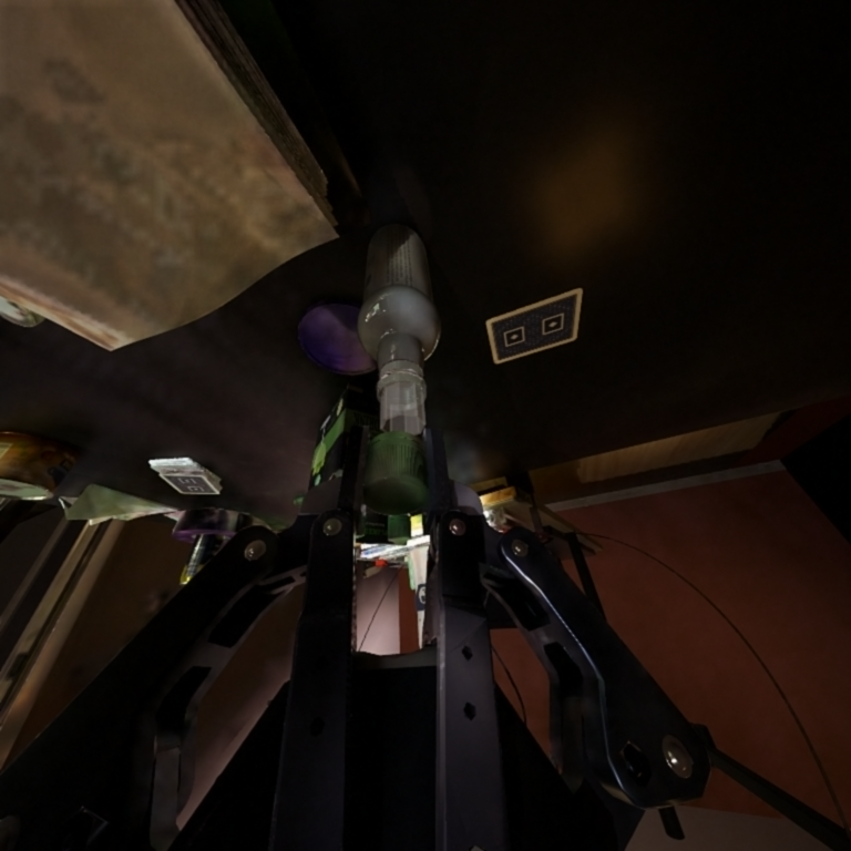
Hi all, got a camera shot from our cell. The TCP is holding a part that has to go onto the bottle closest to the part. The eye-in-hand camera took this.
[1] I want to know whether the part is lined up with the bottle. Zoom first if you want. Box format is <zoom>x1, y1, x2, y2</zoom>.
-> <zoom>340, 380, 480, 520</zoom>
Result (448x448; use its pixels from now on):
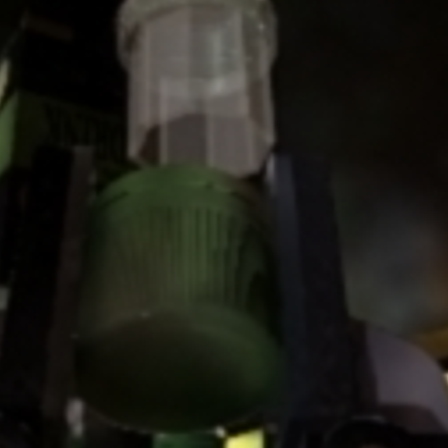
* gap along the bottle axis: 12.9 mm
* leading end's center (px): (179, 231)
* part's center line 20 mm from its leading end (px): (179, 359)
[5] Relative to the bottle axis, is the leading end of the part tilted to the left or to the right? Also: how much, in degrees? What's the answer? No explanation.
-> right, 1 deg
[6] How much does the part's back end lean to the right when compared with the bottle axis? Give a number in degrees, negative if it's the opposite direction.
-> -1
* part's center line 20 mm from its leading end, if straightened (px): (182, 379)
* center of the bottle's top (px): (201, 149)
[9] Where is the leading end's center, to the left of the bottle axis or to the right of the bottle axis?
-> left
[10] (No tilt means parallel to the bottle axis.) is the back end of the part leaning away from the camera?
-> no
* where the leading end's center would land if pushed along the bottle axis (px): (178, 150)
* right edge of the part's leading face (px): (274, 229)
